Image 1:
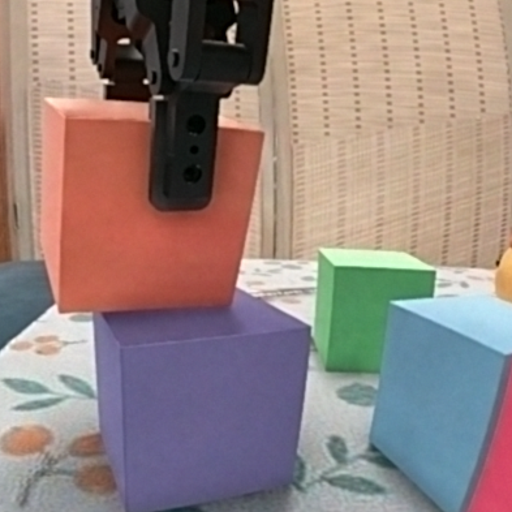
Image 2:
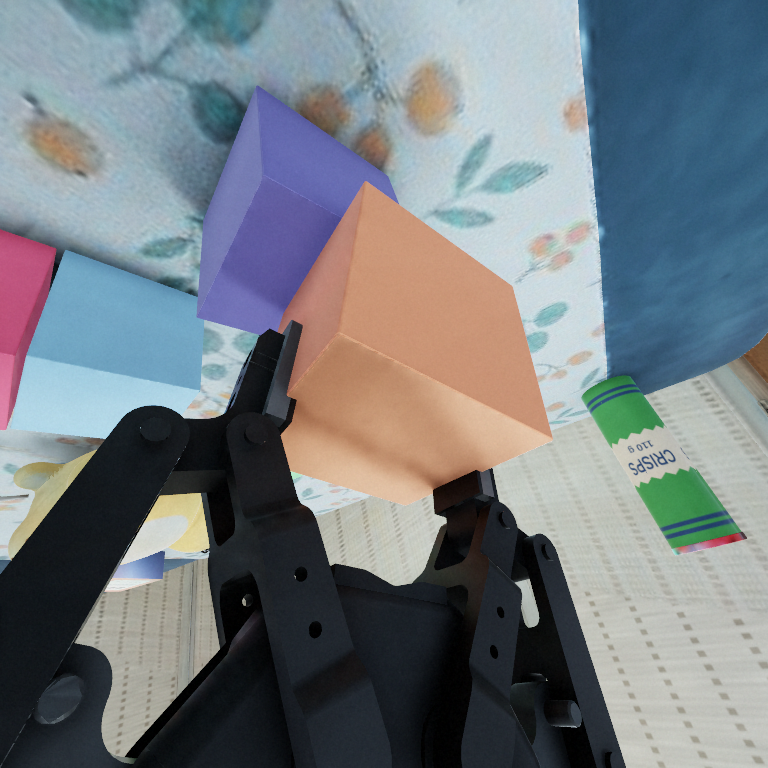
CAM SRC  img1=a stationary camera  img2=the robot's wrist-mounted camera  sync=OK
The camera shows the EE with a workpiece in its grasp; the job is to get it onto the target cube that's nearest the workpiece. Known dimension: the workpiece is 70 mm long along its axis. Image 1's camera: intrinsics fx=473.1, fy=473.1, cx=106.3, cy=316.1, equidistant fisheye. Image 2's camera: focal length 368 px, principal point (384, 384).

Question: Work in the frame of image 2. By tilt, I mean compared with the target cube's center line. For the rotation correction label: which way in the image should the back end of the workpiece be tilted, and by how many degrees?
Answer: Right, 14°

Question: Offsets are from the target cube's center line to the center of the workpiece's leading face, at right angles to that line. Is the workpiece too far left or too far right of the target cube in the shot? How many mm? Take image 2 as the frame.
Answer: Right, 33.0 mm

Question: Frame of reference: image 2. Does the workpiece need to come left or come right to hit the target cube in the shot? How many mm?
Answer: Left, 33.0 mm

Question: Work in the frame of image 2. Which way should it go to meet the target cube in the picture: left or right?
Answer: Left

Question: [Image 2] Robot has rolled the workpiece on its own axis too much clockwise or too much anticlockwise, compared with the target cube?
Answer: anticlockwise

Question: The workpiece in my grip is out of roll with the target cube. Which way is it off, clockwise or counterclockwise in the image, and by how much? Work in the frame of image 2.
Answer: Counterclockwise, by 4°.

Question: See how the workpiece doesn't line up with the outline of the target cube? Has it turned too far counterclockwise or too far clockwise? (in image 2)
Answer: counterclockwise

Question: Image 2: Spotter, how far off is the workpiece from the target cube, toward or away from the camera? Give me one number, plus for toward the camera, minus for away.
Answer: -3.6 mm

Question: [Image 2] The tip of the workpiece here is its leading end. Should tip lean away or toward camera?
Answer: toward

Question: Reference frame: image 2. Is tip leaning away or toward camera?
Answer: away

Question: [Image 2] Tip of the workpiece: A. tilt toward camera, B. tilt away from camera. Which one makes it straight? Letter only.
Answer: A
